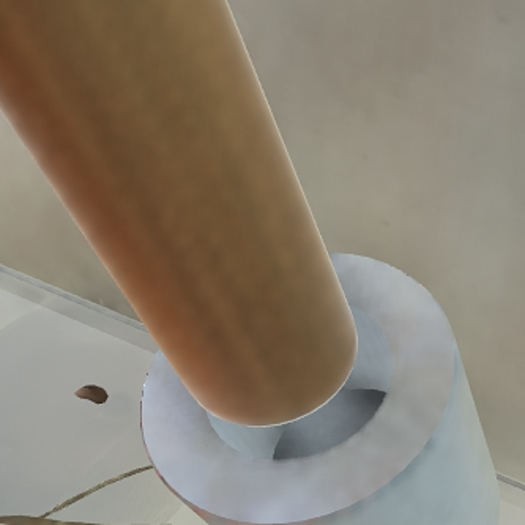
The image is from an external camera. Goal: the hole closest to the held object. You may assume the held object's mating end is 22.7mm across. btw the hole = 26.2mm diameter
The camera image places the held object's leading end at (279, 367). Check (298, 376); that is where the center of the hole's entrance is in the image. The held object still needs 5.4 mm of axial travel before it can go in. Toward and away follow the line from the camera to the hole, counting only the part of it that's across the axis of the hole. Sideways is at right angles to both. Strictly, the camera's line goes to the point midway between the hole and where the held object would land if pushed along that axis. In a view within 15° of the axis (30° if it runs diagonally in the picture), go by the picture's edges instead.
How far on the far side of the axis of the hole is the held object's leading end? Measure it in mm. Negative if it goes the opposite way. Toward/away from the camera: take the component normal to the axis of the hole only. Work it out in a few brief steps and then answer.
Leading end at (279, 367), hole at (298, 376)
Gap along the axis ≈ 5.4 mm
Pushed straight in, it lands at (292, 387)
Its miss has a component of 6.8 px toward the camera
Scale that way ≈ 5.91 px/mm
Offset = 6.8 / 5.91 = 1.2 mm
Final answer: -1.2

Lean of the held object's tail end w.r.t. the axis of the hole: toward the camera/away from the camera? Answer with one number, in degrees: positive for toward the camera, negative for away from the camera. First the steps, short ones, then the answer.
Leading end at (279, 367)
50 mm back along its center line: (118, 21)
If it were straight, that would be at (78, 63)
The difference has a component of 26.3 px away from the camera
At about 7.37 px/mm, that's 26.3 / 7.37 = 3.6 mm
Its tail end leans asin(3.6 / 50) = 4° that way, so its leading end points toward the camera
Final answer: -4

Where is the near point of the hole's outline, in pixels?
(343, 444)

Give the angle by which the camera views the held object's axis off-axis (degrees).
41
